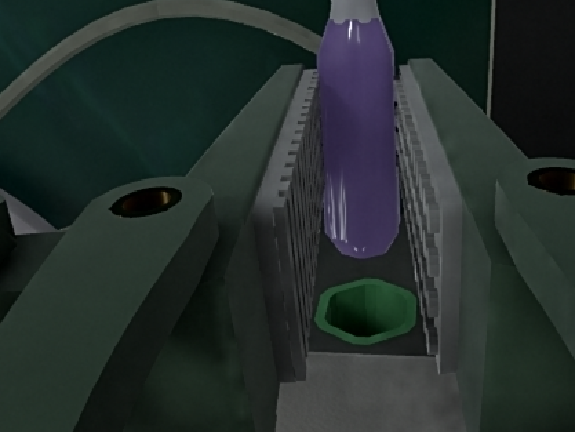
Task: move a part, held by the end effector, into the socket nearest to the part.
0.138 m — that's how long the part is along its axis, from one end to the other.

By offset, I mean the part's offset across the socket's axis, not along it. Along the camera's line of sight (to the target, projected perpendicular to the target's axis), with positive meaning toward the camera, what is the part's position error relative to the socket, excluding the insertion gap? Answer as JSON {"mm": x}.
{"mm": 11}

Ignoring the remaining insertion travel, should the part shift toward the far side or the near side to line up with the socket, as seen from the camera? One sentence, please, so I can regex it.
It should shift toward the far side.

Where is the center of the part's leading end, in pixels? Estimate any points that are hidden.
[364, 247]

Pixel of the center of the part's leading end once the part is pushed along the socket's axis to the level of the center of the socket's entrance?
[367, 337]

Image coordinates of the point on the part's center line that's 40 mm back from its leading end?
[356, 58]

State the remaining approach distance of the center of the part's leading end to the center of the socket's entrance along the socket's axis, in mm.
25 mm

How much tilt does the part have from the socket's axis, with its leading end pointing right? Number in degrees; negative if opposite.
1

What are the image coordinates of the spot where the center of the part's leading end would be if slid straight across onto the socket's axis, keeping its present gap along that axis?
[363, 222]

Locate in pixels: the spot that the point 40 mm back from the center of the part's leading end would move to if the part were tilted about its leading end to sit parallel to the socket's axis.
[358, 64]

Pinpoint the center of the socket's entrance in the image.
[366, 309]

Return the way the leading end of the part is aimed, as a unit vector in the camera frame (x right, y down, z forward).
[0.02, 0.90, 0.43]

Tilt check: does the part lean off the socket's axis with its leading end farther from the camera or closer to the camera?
closer

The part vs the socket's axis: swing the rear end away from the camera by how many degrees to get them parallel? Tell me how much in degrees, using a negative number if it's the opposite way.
-8
